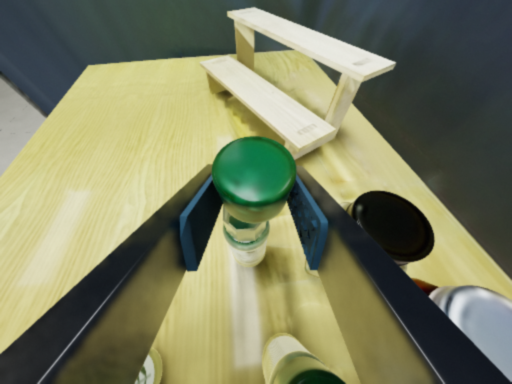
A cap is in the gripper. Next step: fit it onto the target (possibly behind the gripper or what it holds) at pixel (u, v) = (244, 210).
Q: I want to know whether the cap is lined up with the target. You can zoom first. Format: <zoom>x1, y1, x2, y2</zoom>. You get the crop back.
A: <zoom>210, 120, 340, 250</zoom>
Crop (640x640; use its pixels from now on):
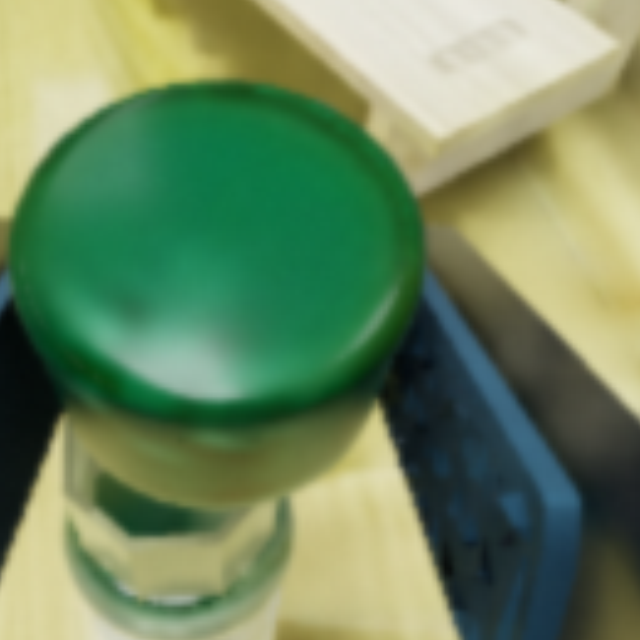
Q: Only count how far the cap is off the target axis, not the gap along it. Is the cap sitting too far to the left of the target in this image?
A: No
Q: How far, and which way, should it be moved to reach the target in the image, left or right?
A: 6.3 mm left
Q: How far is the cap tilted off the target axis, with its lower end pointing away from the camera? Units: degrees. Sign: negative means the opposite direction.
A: 5
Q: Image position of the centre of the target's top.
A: [168, 444]
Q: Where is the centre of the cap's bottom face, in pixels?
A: [218, 355]
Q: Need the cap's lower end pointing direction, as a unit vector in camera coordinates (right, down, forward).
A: [0.00, 0.47, 0.88]
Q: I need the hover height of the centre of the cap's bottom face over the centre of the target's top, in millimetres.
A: 19.9 mm
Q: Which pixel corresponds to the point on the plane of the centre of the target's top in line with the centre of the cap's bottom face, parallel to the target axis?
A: [218, 440]
